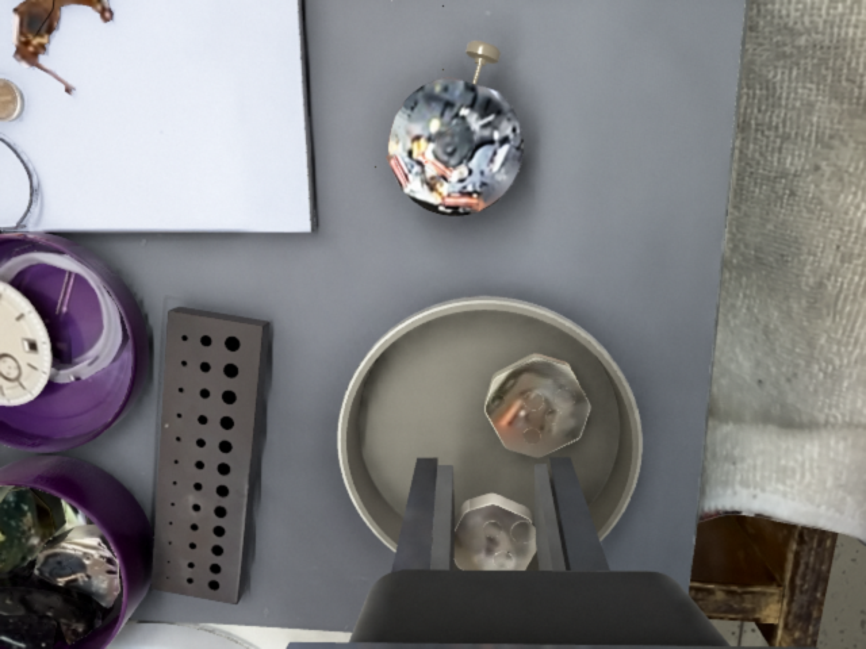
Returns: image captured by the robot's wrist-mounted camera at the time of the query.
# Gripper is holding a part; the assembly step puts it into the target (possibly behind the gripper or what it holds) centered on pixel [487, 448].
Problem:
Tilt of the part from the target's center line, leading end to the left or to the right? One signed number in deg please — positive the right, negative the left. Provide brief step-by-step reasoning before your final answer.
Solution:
Leading end at x=492, y=532
10 mm back along its center line: x=494, y=562
If it were straight, that would be at x=493, y=559
The difference has a component of 0.9 px to the right
At about 5.36 px/mm, that's 0.9 / 5.36 = 0.2 mm
Its rear end leans asin(0.2 / 10) = 1° that way, so its leading end points to the left
Final answer: -1

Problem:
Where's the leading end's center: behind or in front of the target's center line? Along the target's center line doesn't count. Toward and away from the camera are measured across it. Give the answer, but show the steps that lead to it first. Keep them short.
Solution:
Leading end at x=492, y=532, target at x=487, y=448
Gap along the axis ≈ 18.3 mm
Pushed straight in, it lands at x=491, y=491
Its miss has a component of 42.7 px away from the viewer
Scale that way ≈ 4.13 px/mm
Offset = 42.7 / 4.13 = 10.3 mm
Final answer: behind

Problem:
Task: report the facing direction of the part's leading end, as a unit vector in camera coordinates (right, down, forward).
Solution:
[0.05, -0.28, 0.96]

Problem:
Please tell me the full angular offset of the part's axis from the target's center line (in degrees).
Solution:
4
